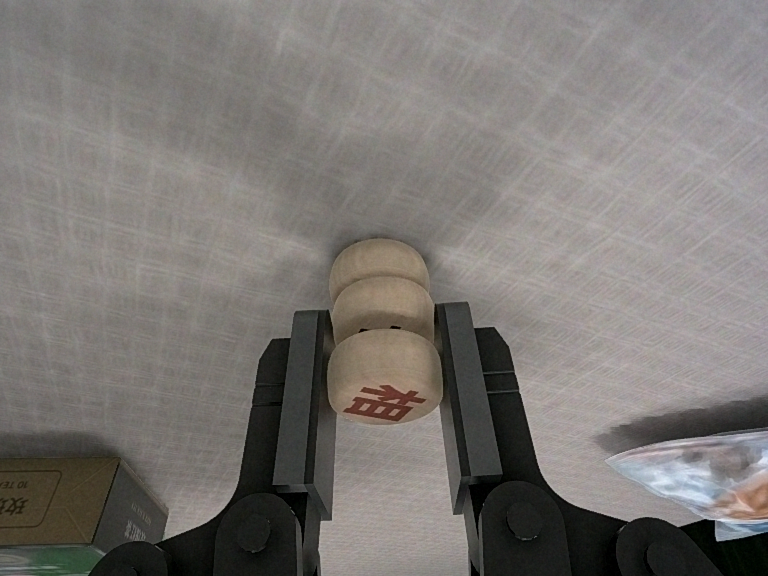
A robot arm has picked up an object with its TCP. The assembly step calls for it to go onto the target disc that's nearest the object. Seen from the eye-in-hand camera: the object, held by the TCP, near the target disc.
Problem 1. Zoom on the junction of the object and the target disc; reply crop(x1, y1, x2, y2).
crop(290, 280, 470, 460)
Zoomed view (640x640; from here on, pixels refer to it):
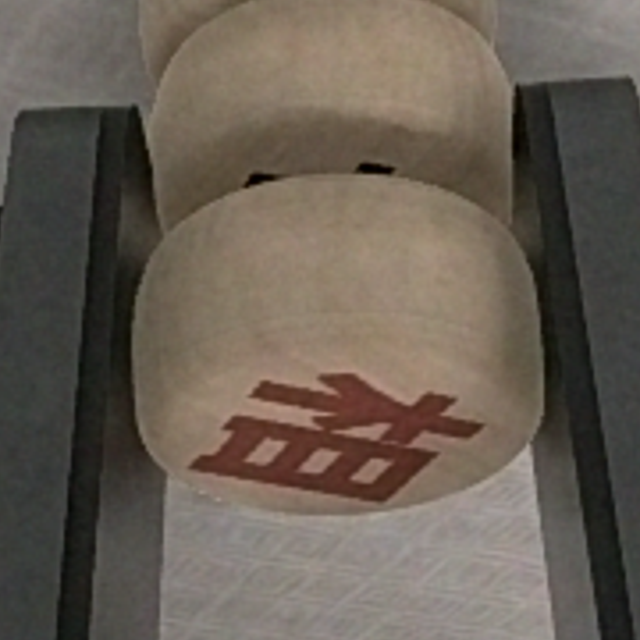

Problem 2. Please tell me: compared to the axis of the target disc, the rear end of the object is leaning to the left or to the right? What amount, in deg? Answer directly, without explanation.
0°

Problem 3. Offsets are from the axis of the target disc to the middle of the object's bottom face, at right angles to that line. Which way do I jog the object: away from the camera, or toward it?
away

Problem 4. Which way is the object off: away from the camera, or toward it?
toward

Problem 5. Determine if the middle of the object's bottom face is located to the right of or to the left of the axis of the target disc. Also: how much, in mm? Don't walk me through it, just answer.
Left, 0.4 mm

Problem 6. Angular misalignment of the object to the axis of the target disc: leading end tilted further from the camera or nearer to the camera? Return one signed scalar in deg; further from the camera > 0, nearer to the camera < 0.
1

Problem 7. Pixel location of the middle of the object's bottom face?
(334, 274)

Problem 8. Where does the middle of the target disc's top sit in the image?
(337, 223)

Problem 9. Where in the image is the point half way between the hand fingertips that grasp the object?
(336, 267)

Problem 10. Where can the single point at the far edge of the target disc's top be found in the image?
(341, 314)

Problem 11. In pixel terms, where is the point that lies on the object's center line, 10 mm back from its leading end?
(341, 424)

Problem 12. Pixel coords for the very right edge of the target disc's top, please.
(519, 214)

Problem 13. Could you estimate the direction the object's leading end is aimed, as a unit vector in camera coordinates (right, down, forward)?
[-0.04, -0.76, 0.64]

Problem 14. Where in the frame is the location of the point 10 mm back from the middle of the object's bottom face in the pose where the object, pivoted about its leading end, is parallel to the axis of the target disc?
(341, 425)

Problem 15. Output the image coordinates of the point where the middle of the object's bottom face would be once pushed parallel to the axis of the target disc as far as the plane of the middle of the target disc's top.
(331, 201)

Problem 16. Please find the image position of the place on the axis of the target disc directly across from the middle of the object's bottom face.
(341, 294)
